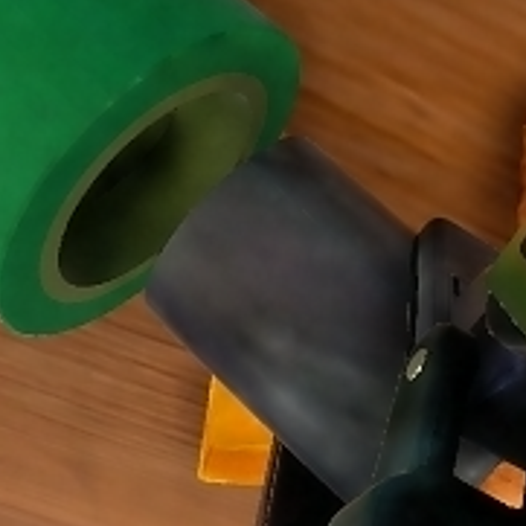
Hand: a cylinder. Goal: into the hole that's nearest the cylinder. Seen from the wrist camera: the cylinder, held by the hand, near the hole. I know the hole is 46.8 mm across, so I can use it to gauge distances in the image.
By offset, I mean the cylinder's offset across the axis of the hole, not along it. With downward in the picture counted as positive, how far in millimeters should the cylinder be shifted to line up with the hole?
+4.9 mm
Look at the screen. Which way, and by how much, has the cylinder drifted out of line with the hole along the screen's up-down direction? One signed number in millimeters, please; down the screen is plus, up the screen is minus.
-4.9 mm
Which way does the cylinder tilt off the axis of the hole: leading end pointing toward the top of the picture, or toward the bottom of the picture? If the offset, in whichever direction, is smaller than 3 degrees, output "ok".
ok
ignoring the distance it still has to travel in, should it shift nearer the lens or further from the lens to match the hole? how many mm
nearer the lens, 2.6 mm
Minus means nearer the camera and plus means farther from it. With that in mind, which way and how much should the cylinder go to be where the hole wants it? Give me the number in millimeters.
-2.6 mm
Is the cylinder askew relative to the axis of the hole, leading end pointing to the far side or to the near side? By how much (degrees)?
0 degrees
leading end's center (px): (231, 226)
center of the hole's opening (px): (158, 192)
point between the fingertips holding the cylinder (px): (403, 350)
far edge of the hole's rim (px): (190, 222)
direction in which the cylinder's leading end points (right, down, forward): [-0.73, -0.68, 0.08]
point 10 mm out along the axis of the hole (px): (194, 228)
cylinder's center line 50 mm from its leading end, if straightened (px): (430, 421)
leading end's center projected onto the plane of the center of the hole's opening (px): (181, 177)
